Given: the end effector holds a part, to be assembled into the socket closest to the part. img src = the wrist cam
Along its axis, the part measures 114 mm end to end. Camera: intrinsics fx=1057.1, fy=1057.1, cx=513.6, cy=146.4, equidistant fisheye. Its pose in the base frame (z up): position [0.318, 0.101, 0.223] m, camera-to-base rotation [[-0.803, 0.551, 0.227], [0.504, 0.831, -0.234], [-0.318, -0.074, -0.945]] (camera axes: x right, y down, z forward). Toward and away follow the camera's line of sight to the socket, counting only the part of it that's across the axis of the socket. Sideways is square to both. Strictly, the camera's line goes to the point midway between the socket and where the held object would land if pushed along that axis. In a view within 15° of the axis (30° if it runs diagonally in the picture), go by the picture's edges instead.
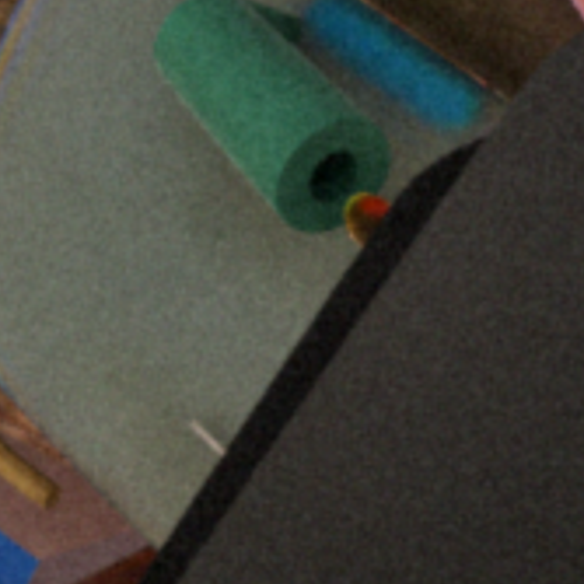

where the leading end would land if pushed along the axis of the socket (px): [345, 193]
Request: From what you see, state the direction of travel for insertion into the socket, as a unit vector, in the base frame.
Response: [0.36, -0.87, -0.35]
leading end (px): [358, 206]
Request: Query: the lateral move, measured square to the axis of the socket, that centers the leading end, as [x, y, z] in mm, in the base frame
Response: [-1.3, -2.2, 4.0]
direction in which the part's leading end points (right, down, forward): [-0.61, -0.51, 0.60]
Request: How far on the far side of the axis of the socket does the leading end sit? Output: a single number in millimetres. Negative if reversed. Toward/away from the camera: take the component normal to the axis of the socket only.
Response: 4.8
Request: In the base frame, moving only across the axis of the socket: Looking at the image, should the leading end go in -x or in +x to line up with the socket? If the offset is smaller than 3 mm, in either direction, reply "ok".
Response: ok
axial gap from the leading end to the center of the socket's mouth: 4.1 mm
